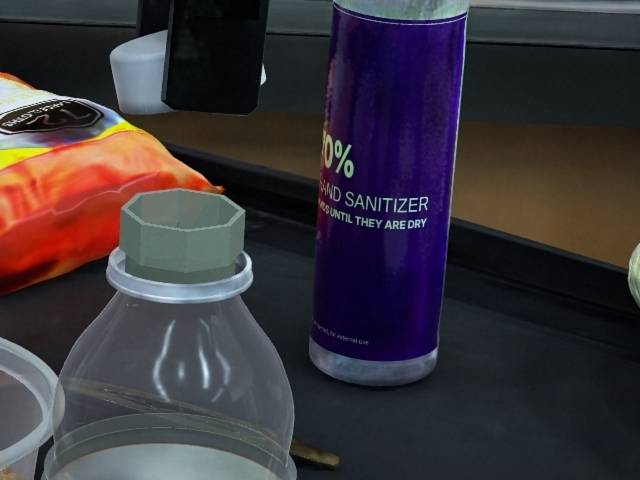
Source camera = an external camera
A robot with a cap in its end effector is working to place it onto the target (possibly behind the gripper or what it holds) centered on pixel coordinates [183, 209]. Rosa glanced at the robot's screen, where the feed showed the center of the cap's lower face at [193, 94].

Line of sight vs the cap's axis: 80 deg
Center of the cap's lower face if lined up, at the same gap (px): [188, 96]
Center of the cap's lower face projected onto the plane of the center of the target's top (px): [188, 207]
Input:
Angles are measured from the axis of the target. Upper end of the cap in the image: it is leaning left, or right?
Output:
left
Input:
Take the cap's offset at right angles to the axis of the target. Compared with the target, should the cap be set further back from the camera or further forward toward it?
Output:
Further forward
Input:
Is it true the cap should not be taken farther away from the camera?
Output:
Yes
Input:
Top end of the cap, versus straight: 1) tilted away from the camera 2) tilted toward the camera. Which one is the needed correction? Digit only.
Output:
2
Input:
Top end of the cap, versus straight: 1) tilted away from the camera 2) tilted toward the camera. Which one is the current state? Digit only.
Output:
1
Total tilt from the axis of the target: 16 deg
